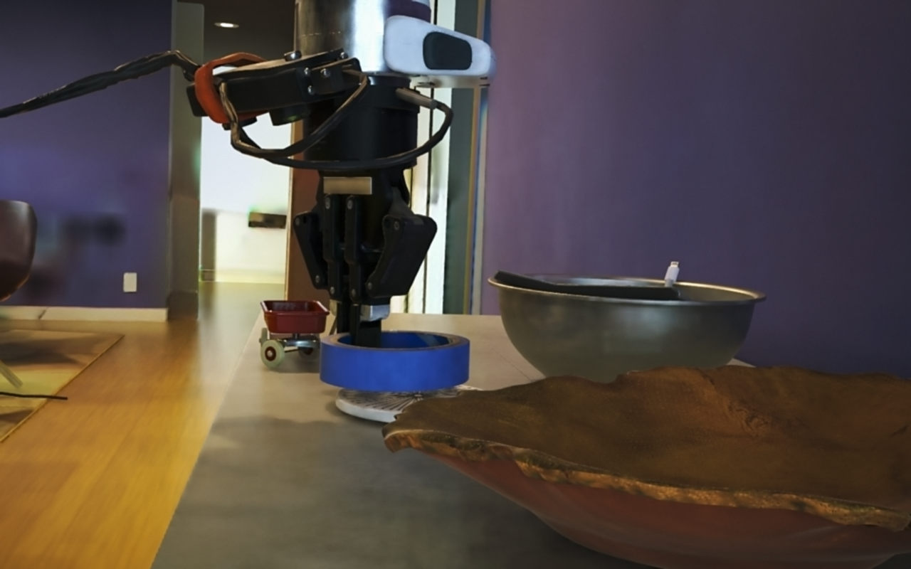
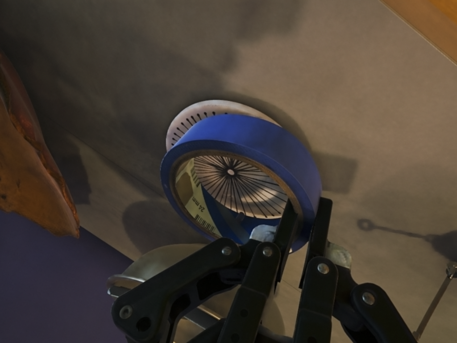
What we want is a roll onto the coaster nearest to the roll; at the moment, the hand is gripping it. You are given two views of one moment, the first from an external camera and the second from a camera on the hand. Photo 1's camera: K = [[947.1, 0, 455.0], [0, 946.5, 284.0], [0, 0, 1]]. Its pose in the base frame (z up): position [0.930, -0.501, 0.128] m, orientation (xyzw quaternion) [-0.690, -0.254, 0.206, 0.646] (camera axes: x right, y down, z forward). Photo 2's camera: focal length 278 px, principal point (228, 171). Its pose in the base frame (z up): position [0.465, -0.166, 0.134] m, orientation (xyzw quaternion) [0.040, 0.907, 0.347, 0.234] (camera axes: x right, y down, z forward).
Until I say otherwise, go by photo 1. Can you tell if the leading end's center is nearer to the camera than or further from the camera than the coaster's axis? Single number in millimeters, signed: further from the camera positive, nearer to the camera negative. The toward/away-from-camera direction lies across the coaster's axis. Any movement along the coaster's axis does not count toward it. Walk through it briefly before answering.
Photo 1: leading end at (394, 377), coaster at (418, 395)
Photo 2: leading end at (245, 179), coaster at (230, 172)
Let g be the gap along the axis, d the offset away from photo 1's camera, and s the offset to the right in photo 1
s ≈ -15.6 mm
In photo 1 it looks 11.1 mm out along the axis: 0.98 g + 0.2 d = 11.1
In photo 2 it looks 10.9 mm across the axis (right is positive): 0.97 d - 0.23 s = 10.9
Solving: g = 9.8 mm, d = 7.5 mm
Answer: 7.5

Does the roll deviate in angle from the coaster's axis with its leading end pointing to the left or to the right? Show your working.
Leading end at (394, 377)
20 mm back along its center line: (395, 346)
If it were straight, that would be at (396, 346)
The difference has a component of 1.0 px to the left
At about 1.57 px/mm, that's 1.0 / 1.57 = 0.6 mm
Its back end leans asin(0.6 / 20) = 2° that way, so its leading end points to the right
Answer: Right
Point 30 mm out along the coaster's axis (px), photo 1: (420, 348)
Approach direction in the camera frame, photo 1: [-0.04, 1.00, 0.08]
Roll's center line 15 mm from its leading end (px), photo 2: (237, 195)
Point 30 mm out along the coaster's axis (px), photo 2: (211, 203)
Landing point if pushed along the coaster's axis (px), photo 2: (251, 169)
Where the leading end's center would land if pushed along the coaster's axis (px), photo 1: (394, 392)

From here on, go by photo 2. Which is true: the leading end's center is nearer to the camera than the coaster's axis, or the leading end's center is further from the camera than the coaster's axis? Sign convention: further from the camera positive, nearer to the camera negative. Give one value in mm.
-13.0

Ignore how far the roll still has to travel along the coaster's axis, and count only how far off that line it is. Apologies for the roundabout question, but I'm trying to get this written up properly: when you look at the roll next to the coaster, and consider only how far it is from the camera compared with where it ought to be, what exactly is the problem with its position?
It's too close to the camera
